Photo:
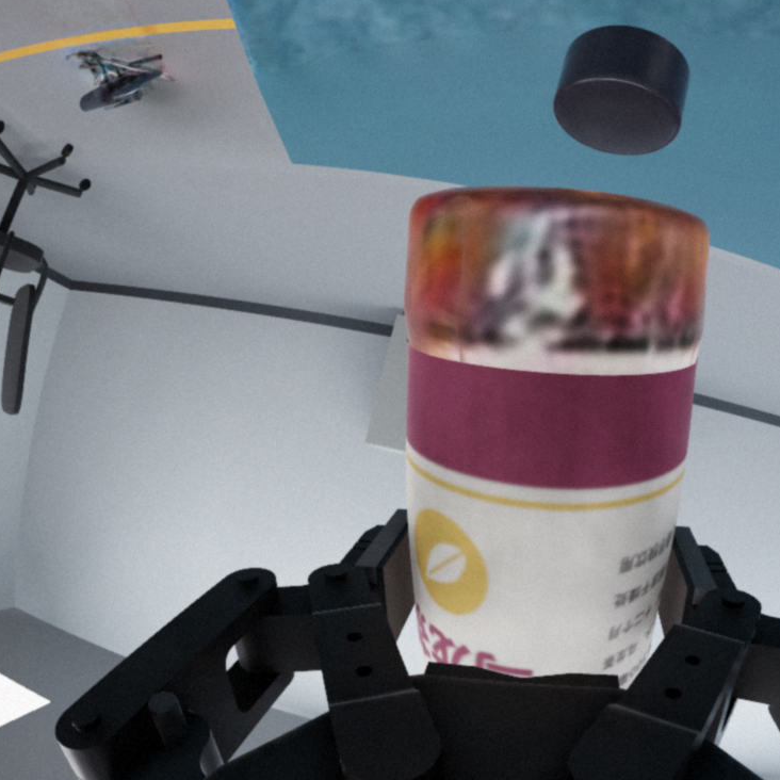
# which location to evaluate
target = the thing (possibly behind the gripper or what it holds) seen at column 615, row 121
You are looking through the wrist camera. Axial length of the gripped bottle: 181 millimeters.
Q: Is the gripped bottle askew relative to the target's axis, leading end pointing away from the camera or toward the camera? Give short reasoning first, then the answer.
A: If it were straight, the gripped bottle would be seen about 59° from end-on
It's seen about 86° from end-on
Its tail end leans 86 - 59 = 27° away from the camera, so its leading end points toward the camera
So: Toward

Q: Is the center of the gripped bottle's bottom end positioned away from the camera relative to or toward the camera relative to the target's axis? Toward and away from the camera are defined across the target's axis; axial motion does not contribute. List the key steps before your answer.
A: Leading end at (560, 197), target at (615, 121)
Gap along the axis ≈ 25.8 mm
Pushed straight on, it lands at (584, 109)
Its miss has a component of 4.1 px toward the camera
Scale that way ≈ 2.59 px/mm
Offset = 4.1 / 2.59 = 1.6 mm
So: Toward

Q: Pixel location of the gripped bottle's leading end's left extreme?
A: (423, 193)

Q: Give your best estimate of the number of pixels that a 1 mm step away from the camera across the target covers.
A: 2.6

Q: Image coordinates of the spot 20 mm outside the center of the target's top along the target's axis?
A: (599, 187)

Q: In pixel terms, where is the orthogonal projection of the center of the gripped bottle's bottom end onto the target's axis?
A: (594, 209)

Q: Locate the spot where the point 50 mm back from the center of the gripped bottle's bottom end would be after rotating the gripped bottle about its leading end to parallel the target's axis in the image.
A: (507, 424)
